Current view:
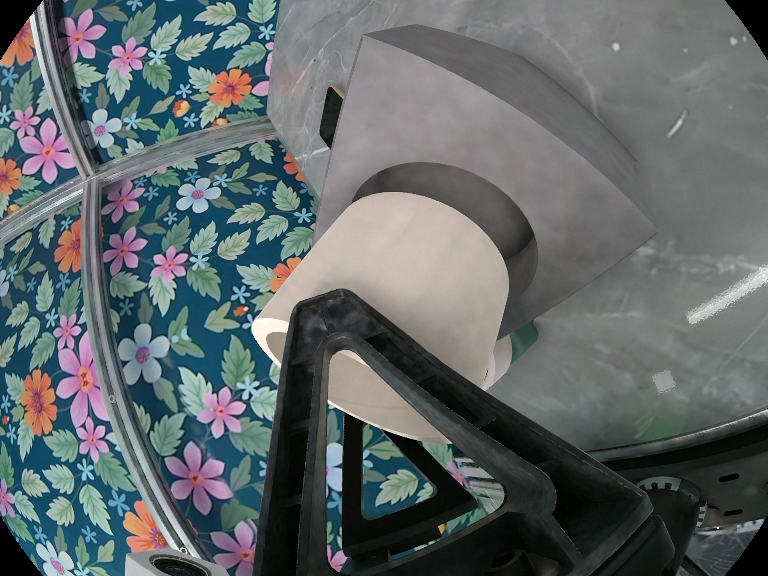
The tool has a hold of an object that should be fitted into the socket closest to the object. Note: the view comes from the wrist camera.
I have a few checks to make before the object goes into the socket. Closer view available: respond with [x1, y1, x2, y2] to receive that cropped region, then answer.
[290, 20, 730, 460]
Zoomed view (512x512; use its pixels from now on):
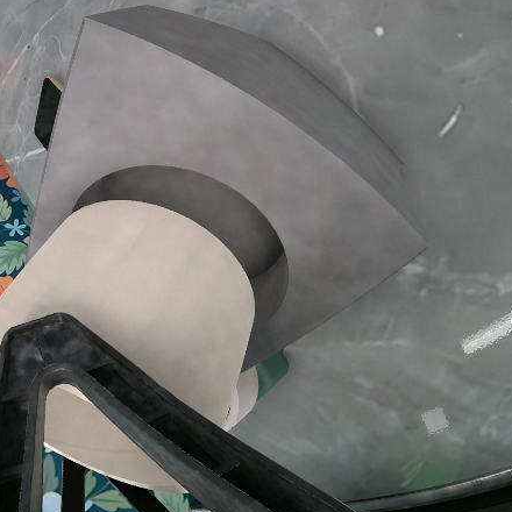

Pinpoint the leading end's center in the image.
(146, 294)

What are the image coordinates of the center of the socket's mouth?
(171, 269)

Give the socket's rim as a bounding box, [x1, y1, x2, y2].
[68, 166, 288, 341]

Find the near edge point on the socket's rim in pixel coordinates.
(213, 177)

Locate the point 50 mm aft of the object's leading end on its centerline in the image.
(84, 410)

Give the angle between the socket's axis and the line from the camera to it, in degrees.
46.5°

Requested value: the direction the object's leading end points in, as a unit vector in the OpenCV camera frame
[0.43, -0.72, 0.55]

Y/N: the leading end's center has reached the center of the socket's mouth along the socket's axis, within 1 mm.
No

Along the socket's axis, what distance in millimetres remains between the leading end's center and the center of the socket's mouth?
7 mm

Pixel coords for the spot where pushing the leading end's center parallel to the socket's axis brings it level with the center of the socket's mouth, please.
(152, 280)

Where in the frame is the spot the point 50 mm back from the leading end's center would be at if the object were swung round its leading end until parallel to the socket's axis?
(90, 414)

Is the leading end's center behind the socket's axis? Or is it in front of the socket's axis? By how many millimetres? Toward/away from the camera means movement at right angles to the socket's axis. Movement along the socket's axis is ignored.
Behind, 10 mm

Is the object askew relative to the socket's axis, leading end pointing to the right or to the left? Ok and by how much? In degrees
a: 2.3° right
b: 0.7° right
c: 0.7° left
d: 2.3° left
a

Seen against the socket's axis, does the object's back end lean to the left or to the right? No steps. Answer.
Left

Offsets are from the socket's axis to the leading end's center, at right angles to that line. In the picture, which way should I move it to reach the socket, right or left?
right

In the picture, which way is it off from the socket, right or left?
left
